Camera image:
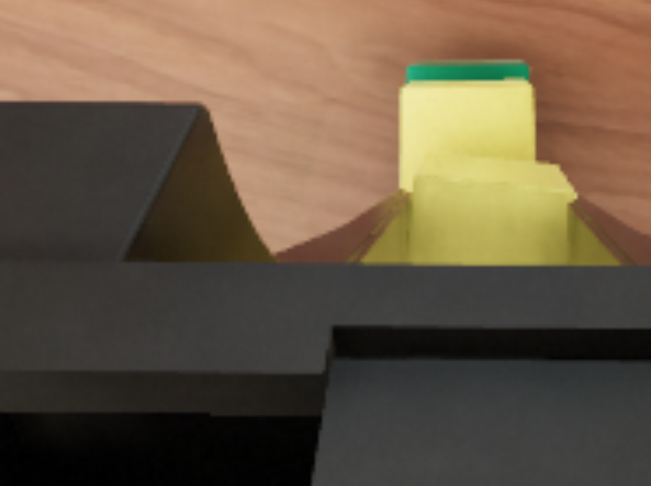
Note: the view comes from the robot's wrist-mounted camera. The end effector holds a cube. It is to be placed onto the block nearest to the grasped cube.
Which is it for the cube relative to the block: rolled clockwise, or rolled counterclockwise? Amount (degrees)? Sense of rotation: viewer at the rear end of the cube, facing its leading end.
clockwise, 7°

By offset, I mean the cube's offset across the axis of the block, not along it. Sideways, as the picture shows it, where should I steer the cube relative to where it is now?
Further left

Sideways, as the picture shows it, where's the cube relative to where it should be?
Too far right

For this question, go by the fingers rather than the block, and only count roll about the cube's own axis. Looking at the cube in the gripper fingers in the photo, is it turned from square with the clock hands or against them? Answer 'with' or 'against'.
with

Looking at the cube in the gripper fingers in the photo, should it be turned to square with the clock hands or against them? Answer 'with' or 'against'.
against

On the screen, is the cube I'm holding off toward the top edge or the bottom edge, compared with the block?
top

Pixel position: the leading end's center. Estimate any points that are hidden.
x=484, y=235

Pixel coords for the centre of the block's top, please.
x=469, y=238

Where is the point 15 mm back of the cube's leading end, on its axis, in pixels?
x=484, y=256

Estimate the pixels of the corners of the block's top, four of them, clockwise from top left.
x=399, y=86, x=534, y=83, x=545, y=406, x=398, y=409

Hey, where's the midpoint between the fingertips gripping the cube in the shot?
x=480, y=210

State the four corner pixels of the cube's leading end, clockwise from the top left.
x=423, y=149, x=559, y=164, x=548, y=326, x=405, y=309

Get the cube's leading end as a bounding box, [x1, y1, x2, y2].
[405, 149, 559, 326]

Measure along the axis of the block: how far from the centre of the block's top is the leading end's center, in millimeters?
Hard to tell when looking along the axis: about 0 to 18 mm. A look from the side would help.

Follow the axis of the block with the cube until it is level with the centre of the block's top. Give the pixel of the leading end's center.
x=484, y=233

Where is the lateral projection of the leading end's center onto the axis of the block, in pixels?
x=469, y=240
